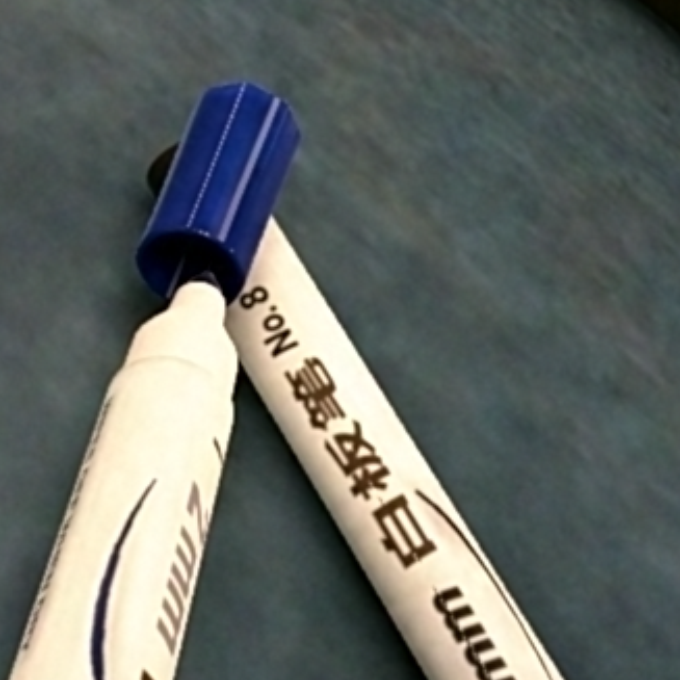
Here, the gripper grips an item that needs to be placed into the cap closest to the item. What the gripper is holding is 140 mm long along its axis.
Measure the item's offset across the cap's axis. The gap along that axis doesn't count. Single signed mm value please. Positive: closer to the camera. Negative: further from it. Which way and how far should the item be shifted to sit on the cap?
-3

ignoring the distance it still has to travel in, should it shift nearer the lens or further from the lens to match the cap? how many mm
further from the lens, 3 mm

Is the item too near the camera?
Yes

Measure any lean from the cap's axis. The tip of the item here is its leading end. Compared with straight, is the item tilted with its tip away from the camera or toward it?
It's tilted with its tip away from the camera.

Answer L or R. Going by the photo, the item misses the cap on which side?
R

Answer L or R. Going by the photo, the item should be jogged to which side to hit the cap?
L

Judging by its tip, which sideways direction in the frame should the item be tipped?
Right

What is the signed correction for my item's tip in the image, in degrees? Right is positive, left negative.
3°
